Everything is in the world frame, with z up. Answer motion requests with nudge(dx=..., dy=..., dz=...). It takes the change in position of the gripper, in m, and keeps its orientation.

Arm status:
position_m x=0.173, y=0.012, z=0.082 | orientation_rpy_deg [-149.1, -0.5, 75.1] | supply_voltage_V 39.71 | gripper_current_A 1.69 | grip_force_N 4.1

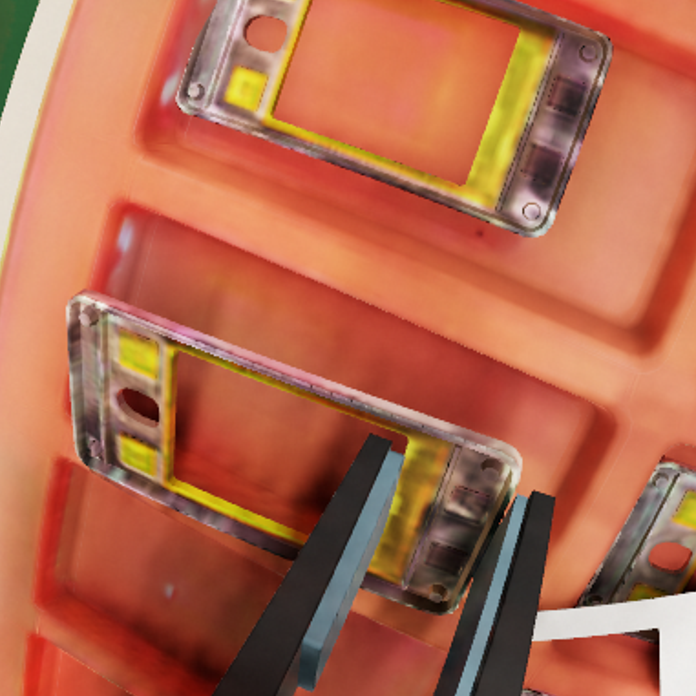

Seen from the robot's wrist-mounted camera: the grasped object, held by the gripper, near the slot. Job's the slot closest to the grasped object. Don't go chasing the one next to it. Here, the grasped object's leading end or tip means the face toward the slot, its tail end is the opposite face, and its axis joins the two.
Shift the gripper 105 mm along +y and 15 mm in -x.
nudge(dx=-0.015, dy=0.105, dz=0.000)
